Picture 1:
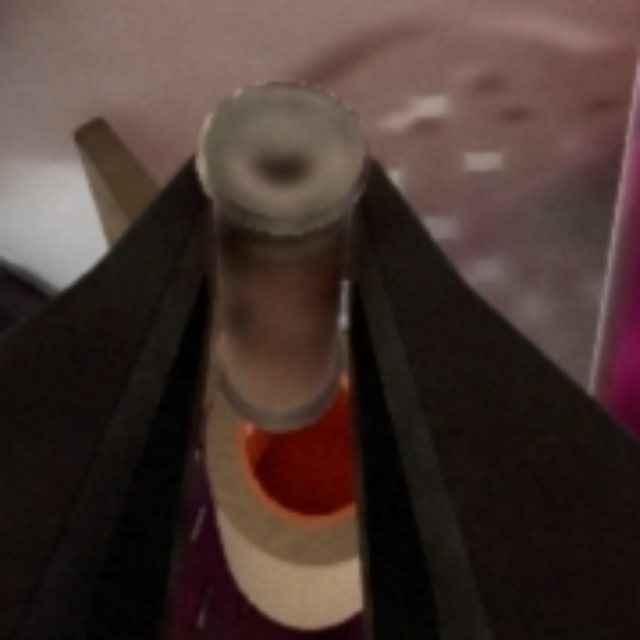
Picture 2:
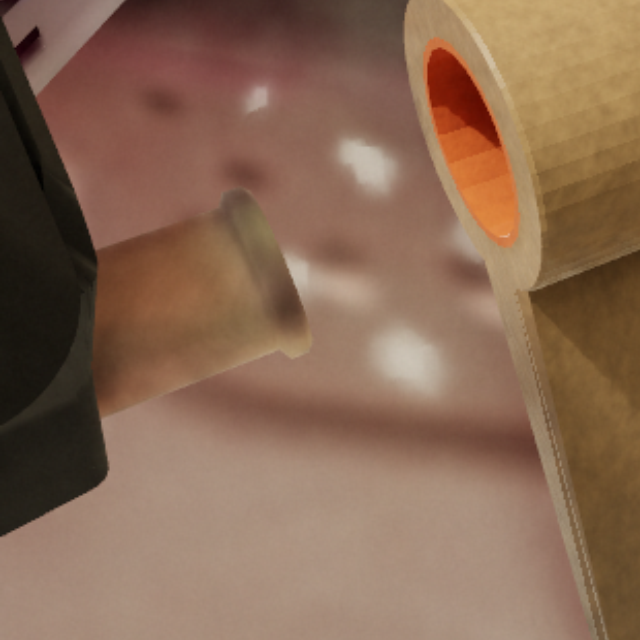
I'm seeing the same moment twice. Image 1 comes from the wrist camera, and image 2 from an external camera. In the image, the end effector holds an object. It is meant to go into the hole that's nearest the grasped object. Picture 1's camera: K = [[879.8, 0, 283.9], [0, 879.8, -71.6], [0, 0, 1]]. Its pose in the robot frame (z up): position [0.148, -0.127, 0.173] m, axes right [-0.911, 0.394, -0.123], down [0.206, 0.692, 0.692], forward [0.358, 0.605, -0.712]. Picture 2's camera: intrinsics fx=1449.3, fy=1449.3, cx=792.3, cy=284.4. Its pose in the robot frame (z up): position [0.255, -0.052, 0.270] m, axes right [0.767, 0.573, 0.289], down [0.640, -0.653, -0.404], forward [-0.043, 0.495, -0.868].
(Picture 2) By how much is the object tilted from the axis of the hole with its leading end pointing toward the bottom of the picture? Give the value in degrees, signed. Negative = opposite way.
-1
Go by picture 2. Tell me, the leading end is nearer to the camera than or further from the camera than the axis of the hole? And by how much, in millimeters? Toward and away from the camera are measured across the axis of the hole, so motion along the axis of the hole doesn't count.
0.4 mm nearer
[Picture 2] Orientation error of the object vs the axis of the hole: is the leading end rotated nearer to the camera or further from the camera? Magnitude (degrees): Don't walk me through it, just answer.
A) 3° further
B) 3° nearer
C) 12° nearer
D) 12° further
B
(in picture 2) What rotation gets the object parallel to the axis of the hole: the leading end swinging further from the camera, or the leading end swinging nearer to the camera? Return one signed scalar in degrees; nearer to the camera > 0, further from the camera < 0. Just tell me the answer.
-3
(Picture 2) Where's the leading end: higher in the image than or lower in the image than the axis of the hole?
Lower
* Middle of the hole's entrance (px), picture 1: (313,436)
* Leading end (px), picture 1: (279,364)
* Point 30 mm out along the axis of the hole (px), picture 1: (316,366)
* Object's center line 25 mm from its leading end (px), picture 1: (281,277)
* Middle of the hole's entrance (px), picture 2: (469,144)
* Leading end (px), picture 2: (280,267)
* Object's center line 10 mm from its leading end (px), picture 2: (181,303)
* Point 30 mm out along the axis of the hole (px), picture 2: (193,236)
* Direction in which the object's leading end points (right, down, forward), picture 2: [0.85, -0.37, 0.38]
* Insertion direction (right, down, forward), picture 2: [0.83, -0.35, 0.44]
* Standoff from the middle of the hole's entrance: 23.4 mm
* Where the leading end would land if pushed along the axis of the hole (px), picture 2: (489,194)
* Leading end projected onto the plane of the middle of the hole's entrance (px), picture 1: (280,418)
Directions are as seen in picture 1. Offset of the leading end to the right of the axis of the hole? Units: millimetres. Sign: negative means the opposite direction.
-5.2
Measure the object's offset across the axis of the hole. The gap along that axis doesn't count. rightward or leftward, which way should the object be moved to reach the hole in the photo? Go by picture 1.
rightward
